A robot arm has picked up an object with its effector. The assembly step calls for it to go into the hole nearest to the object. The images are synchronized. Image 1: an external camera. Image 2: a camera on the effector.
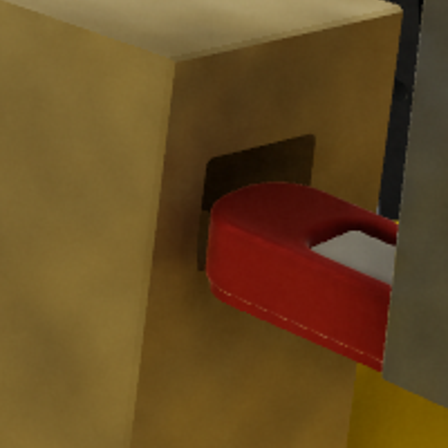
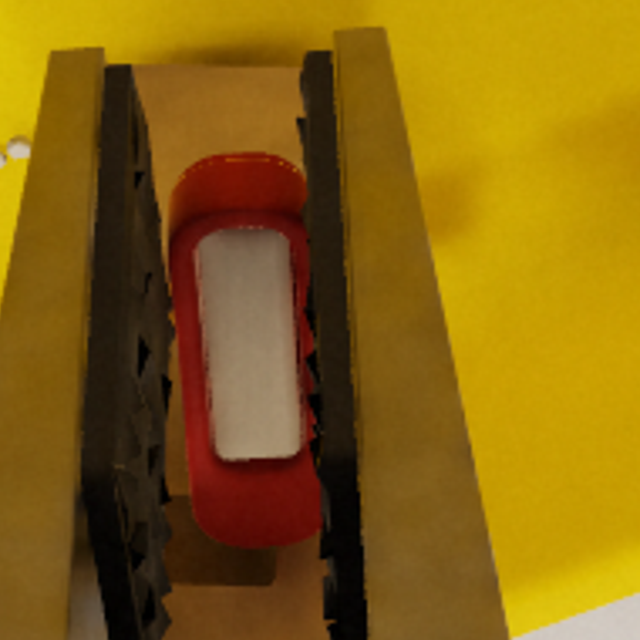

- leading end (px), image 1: (229, 227)
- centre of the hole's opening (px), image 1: (255, 201)
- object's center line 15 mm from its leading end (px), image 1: (366, 287)
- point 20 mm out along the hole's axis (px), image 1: (438, 268)
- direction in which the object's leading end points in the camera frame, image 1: [-0.81, -0.35, 0.48]
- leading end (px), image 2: (265, 519)
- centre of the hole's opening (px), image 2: (193, 539)
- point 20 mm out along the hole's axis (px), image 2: (176, 387)
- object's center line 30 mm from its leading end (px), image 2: (245, 262)
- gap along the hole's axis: 2 mm
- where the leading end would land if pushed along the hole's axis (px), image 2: (266, 536)
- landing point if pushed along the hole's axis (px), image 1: (207, 219)
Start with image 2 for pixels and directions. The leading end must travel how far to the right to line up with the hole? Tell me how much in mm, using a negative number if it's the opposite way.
-6
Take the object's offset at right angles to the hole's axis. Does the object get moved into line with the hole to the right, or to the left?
left
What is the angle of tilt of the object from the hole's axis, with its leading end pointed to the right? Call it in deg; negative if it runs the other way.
0
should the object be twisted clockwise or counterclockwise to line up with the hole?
clockwise
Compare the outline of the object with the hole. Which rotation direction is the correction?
Clockwise
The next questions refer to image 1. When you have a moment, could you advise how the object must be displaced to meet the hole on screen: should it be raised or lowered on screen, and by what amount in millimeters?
Raised, 3 mm
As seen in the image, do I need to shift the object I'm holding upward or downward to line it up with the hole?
upward
